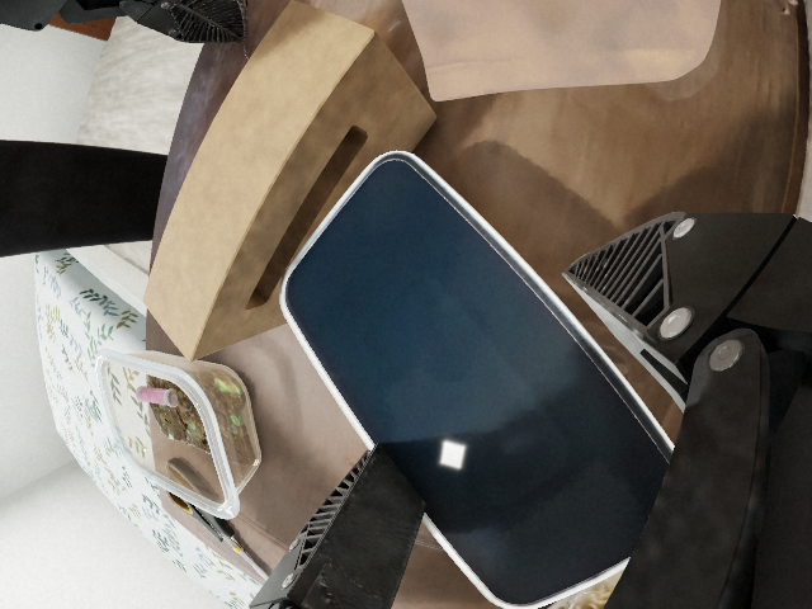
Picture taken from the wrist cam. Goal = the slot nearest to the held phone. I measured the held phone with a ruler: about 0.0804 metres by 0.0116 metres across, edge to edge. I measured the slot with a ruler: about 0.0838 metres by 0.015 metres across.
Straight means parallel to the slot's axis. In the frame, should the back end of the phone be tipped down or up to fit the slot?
up

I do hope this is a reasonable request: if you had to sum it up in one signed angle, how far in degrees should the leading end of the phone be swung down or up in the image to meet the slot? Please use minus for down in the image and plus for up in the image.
-11°

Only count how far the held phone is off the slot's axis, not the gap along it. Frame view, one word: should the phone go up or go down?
down

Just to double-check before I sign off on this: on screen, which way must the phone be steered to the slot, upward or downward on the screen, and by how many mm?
Downward, 8.5 mm

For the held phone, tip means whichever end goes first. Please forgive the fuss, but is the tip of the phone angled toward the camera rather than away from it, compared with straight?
No

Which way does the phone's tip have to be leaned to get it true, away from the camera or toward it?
Toward

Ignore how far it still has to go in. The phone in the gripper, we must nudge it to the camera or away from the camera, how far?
To the camera, 6.3 mm.

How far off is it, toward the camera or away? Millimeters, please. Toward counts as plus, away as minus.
-6.3 mm
